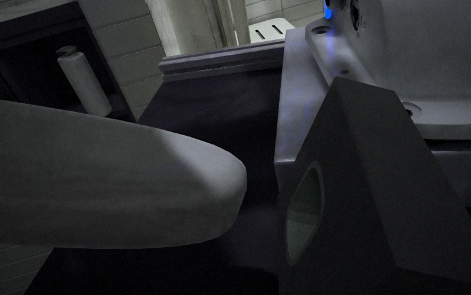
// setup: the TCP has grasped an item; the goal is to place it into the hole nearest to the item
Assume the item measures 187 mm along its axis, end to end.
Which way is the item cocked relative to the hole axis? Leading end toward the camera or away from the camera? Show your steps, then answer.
Leading end at (241, 197)
50 mm back along its center line: (105, 182)
If it were straight, that would be at (111, 169)
The difference has a component of 2.9 px toward the camera
At about 0.75 px/mm, that's 2.9 / 0.75 = 3.9 mm
Its rear end leans asin(3.9 / 50) = 4° that way, so its leading end points away from the camera
Answer: Away
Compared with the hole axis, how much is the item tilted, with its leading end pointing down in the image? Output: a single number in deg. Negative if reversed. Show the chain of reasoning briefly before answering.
Leading end at (241, 197)
50 mm back along its center line: (105, 182)
If it were straight, that would be at (111, 169)
The difference has a component of 13.8 px down in the image
At about 2.79 px/mm, that's 13.8 / 2.79 = 4.9 mm
Its rear end leans asin(4.9 / 50) = 6° that way, so its leading end points up in the image
Answer: -6
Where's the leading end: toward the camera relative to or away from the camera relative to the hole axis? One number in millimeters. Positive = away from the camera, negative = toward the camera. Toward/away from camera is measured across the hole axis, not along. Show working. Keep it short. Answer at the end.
Leading end at (241, 197), hole at (302, 213)
Gap along the axis ≈ 28.3 mm
Pushed straight in, it lands at (311, 213)
Its miss has a component of 8.9 px toward the camera
Scale that way ≈ 0.83 px/mm
Offset = 8.9 / 0.83 = 10.7 mm
Answer: -10.7
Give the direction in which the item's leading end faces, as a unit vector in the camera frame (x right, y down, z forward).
[0.98, 0.14, 0.17]
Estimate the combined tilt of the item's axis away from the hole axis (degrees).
7
